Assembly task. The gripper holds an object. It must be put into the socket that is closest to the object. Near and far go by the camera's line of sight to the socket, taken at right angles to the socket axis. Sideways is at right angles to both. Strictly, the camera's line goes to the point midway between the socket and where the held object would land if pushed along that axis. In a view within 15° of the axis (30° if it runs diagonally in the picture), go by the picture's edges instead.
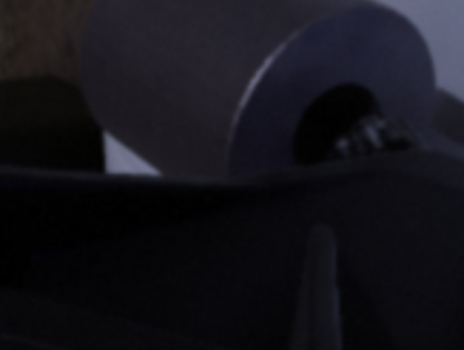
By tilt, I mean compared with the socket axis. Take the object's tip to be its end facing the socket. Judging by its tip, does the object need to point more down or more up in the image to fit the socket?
down
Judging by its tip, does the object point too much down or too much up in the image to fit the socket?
up
